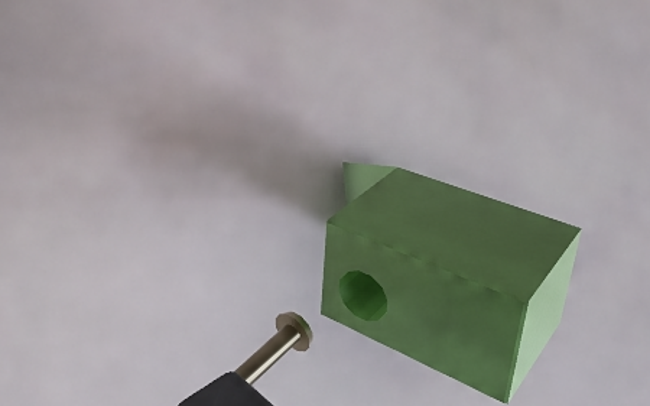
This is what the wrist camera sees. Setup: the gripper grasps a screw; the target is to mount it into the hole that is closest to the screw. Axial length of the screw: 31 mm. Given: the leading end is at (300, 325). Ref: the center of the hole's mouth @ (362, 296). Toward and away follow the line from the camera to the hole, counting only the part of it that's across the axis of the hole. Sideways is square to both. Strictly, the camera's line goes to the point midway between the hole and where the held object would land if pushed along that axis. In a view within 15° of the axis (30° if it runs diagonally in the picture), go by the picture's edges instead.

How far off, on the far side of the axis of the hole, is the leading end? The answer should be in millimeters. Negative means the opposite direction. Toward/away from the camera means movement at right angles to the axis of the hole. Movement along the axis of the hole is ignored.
9.0
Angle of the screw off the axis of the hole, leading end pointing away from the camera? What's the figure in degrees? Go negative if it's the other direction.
-8
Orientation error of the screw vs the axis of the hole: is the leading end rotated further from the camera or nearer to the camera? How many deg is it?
Nearer, 8°
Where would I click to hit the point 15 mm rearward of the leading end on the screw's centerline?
(257, 364)
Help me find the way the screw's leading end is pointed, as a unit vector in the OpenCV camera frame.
[0.67, -0.41, 0.62]
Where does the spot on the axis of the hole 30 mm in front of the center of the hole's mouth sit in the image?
(288, 365)
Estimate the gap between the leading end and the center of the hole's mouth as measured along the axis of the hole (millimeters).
12.8 mm
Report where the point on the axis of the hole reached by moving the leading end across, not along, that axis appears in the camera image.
(333, 323)
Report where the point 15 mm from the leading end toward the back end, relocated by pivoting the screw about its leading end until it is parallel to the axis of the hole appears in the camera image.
(261, 360)
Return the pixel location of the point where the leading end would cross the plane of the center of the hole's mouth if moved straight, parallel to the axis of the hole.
(330, 298)
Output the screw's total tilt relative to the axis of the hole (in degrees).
8°
